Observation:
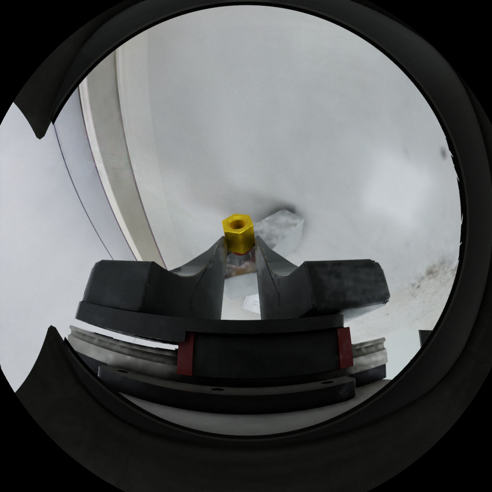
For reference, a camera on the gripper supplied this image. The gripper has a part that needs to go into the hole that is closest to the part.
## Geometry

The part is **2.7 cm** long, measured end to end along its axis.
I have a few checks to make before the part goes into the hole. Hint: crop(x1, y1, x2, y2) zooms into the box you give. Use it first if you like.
crop(190, 190, 290, 290)
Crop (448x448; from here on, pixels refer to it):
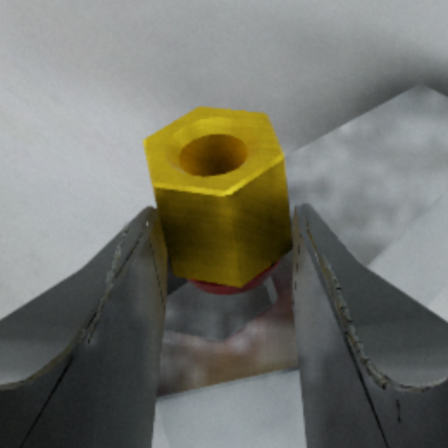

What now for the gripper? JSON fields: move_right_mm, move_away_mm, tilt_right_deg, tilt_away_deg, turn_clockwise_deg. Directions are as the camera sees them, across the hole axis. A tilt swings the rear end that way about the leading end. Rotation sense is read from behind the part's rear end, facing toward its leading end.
{"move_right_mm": -4.9, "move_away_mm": -3.3, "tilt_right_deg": 1, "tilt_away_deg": 0, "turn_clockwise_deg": 0}
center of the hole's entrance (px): (207, 286)
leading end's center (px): (230, 259)
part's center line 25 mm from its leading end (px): (213, 155)
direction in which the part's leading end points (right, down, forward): [0.10, 0.70, 0.71]
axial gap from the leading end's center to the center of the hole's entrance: 2.8 mm
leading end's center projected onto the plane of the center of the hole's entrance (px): (231, 269)
